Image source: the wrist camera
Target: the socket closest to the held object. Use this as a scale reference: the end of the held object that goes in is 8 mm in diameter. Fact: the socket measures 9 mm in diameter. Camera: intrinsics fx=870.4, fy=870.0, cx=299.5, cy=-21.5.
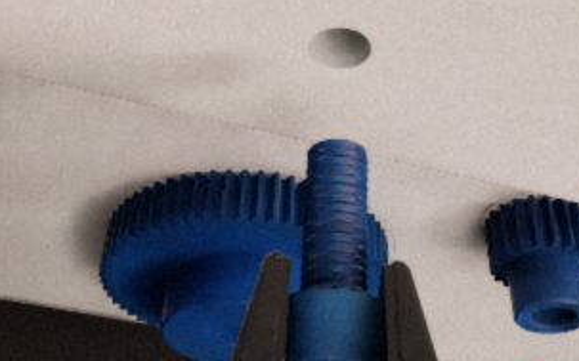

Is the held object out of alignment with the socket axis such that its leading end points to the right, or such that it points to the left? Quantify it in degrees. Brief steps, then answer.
Leading end at (337, 154)
20 mm back along its center line: (333, 306)
If it were straight, that would be at (336, 301)
The difference has a component of 3.4 px to the left
At about 8.63 px/mm, that's 3.4 / 8.63 = 0.4 mm
Its tail end leans asin(0.4 / 20) = 1° that way, so its leading end points to the right
Answer: 1 degree right
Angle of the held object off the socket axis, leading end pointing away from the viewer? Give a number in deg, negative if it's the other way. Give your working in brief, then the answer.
If it were straight, the held object would be seen about 56° from end-on
It's seen about 61° from end-on
Its tail end leans 61 - 56 = 5° away from the viewer, so its leading end points toward the viewer
Answer: -5
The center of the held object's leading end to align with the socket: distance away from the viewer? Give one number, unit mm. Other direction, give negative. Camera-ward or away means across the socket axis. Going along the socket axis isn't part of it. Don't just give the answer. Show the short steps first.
Leading end at (337, 154), socket at (339, 49)
Gap along the axis ≈ 16.5 mm
Pushed straight in, it lands at (338, 57)
Its miss has a component of 8.2 px away from the viewer
Scale that way ≈ 4.48 px/mm
Offset = 8.2 / 4.48 = 1.8 mm
Answer: -1.8
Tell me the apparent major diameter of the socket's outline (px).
62
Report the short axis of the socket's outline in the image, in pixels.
41
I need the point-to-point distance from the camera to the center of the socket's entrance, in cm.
12.5 cm
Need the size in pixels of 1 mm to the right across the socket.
7.0
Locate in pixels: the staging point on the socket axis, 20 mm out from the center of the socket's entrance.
(338, 169)
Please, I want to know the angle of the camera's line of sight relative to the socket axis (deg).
50
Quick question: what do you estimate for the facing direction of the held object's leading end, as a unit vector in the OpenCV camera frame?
[0.05, -0.76, 0.65]
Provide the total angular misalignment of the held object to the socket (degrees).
4
